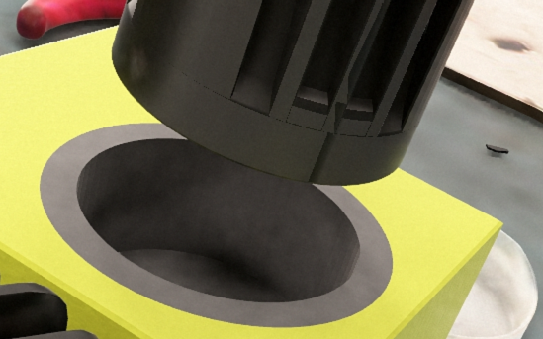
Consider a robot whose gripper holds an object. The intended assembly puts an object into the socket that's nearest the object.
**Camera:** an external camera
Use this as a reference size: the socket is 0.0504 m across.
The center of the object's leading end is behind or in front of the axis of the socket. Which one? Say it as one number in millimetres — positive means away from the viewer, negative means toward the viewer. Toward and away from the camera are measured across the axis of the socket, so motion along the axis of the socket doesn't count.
0.0
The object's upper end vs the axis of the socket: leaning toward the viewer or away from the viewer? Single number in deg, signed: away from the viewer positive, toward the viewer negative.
-0.6
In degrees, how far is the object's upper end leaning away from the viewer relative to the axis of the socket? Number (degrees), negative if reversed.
-0.6
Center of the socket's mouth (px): (222, 212)
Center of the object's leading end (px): (261, 97)
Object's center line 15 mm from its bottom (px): (294, 10)
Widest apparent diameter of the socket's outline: 293 px
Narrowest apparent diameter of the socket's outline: 147 px
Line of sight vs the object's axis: 66.6°
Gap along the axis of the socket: 22.4 mm
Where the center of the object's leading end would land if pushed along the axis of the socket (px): (227, 213)
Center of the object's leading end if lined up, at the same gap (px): (256, 95)
